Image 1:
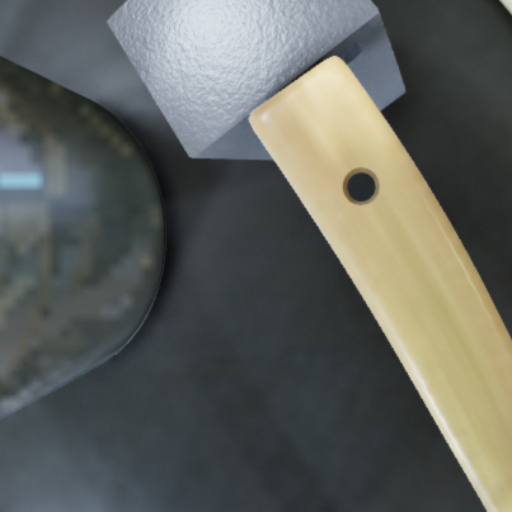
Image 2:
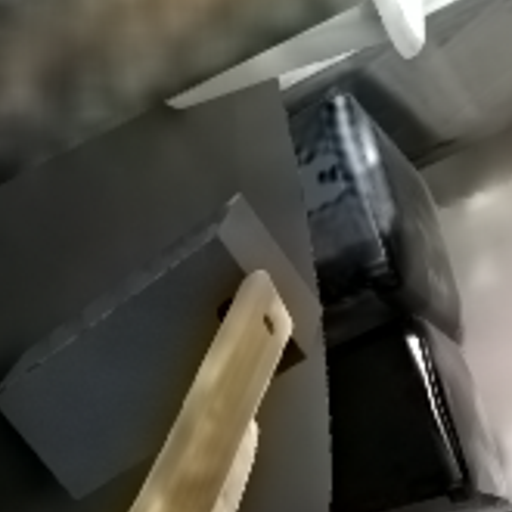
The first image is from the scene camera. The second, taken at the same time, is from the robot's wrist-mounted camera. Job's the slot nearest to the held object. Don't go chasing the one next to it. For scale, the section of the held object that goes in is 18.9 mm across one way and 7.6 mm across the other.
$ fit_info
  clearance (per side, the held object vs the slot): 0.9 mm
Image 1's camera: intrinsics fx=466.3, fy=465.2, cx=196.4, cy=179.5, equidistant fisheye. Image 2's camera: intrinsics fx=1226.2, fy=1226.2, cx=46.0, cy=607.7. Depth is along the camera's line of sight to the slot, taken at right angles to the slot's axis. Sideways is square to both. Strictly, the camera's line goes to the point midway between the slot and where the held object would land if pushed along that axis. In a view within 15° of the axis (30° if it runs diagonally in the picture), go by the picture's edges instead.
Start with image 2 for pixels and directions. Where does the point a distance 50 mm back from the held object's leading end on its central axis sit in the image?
[235, 378]
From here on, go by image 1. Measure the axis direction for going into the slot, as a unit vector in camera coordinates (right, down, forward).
[-0.50, -0.83, 0.24]
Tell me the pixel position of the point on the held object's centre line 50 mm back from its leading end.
[454, 343]
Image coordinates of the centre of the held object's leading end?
[291, 85]
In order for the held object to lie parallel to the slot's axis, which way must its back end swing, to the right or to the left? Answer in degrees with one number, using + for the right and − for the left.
0
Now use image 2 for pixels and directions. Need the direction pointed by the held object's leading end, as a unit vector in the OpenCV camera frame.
[0.30, -0.56, 0.77]
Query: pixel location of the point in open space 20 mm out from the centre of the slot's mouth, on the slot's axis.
[234, 359]
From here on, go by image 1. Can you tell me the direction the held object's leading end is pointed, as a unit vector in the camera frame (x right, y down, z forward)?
[-0.50, -0.83, 0.23]
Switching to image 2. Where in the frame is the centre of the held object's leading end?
[269, 301]
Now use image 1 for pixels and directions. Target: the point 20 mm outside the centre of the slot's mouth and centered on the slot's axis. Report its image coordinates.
[381, 167]
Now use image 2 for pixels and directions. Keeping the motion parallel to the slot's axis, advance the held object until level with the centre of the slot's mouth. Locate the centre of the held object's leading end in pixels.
[270, 299]
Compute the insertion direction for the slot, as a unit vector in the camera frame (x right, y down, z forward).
[0.30, -0.56, 0.77]
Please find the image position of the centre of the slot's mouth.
[247, 330]
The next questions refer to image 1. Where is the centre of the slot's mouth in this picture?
[318, 78]
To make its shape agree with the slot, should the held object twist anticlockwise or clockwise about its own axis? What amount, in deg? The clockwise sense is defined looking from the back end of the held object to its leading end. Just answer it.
anticlockwise, 9°
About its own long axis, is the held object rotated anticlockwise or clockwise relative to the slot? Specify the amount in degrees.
clockwise, 9°
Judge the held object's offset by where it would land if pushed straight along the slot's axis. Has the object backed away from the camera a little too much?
No
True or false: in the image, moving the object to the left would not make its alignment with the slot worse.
False
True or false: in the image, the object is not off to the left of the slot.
False
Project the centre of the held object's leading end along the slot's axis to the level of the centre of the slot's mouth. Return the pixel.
[287, 80]
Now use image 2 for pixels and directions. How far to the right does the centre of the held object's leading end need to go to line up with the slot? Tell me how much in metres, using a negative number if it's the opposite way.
-0.0024
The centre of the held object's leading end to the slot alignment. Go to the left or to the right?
left
